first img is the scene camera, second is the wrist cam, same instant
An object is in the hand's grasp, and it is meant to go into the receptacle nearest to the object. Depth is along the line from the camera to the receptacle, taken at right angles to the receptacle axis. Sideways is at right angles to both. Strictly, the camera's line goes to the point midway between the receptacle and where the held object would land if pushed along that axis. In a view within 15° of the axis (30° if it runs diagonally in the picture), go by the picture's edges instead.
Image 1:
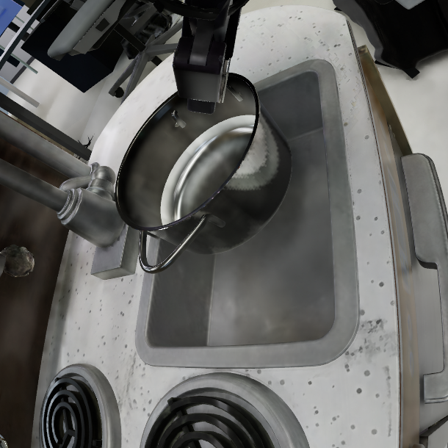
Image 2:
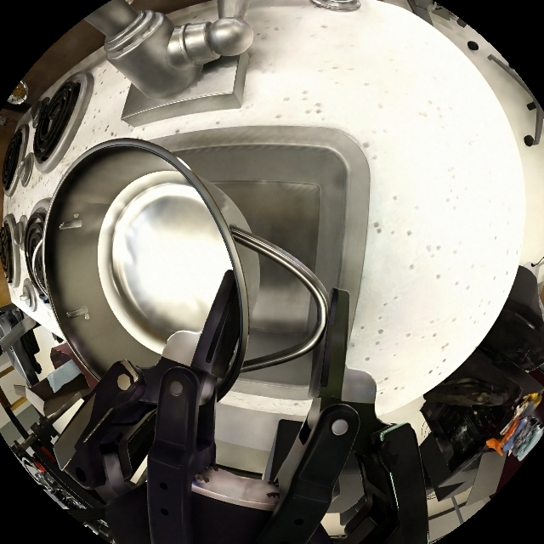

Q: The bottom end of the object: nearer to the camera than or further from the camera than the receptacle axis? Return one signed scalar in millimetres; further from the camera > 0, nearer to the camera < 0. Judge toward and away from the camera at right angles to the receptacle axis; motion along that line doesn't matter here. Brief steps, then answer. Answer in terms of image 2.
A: Image 2: leading end at (172, 267), receptacle at (165, 267)
Image 1: leading end at (229, 187), receptacle at (233, 199)
Let g be the gap along the axis, d the offset away from image 2's camera, and s the offset downward in image 2
s ≈ 1.6 mm
In image 2 it looks -4.8 mm out along the axis: 0.6 g + 0.8 d - 0.01 s = -4.8
In image 1 it looks 7.8 mm out along the axis: 0.74 g - 0.61 d - 0.3 s = 7.8
Solving: g = 3.9 mm, d = -8.9 mm
=> -8.9
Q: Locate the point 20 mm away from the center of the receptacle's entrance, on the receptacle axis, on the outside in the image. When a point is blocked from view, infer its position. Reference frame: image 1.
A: (217, 187)
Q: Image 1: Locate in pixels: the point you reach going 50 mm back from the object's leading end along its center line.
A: (188, 153)
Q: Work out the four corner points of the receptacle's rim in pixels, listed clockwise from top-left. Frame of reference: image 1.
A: (179, 127), (316, 65), (334, 339), (144, 347)
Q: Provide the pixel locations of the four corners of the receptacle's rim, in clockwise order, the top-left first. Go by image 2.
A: (79, 174), (349, 151), (318, 388), (90, 333)
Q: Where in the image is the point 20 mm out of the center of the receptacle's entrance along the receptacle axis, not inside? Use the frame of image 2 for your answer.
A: (147, 273)
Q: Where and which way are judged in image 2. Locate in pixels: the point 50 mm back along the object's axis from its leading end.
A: (118, 290)
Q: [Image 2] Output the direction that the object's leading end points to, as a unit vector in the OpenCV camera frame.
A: [0.12, -0.23, 0.97]
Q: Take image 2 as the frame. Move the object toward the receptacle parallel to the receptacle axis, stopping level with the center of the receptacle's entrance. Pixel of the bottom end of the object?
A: (175, 266)
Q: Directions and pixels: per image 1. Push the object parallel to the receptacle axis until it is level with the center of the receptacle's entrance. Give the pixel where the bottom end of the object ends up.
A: (232, 189)
